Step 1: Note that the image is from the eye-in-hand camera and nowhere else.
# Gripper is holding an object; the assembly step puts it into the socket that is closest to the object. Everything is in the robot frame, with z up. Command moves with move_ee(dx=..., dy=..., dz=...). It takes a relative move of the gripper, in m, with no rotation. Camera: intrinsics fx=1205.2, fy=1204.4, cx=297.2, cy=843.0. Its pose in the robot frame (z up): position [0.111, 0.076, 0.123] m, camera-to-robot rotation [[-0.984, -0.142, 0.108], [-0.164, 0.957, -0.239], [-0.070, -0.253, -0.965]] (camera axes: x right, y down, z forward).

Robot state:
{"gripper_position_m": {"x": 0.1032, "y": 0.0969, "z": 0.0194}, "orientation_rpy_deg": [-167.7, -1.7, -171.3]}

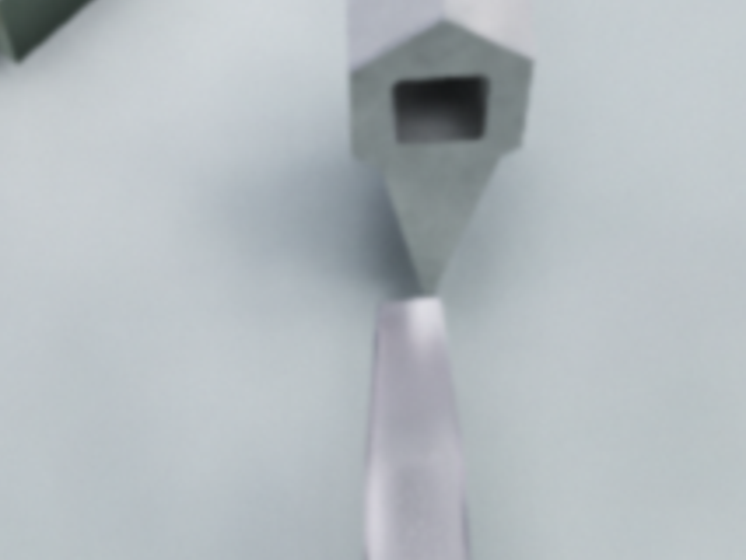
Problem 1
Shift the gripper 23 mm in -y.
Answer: move_ee(dx=0.0000, dy=-0.0230, dz=0.0000)
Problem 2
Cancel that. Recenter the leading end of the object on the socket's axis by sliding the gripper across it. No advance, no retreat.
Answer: move_ee(dx=-0.0036, dy=-0.0006, dz=0.0002)
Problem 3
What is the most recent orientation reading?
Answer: [-167.7, -1.7, -171.3]
